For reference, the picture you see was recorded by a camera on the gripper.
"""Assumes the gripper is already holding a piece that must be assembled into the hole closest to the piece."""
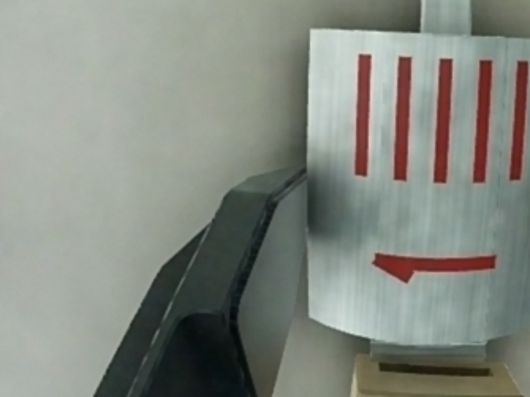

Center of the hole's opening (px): [436, 370]
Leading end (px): [427, 359]
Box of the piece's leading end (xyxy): [369, 353, 484, 363]
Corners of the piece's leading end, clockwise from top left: [370, 353], [482, 355], [484, 363], [369, 362]
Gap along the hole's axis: 2.2 mm
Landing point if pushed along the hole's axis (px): [425, 368]
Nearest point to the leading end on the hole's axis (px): [438, 362]
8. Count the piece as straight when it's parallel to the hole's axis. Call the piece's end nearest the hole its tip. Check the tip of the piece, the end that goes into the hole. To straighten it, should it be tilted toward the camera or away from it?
Toward the camera
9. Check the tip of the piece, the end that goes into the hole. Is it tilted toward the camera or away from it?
Away from it
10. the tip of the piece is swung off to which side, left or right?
right
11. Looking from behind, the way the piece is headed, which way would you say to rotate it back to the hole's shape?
Counterclockwise.
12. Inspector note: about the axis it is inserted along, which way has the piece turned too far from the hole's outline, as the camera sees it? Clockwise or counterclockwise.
clockwise
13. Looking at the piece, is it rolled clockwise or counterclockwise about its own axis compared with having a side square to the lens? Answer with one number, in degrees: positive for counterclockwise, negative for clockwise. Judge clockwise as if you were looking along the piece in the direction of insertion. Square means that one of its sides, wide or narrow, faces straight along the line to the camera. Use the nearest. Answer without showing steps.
5
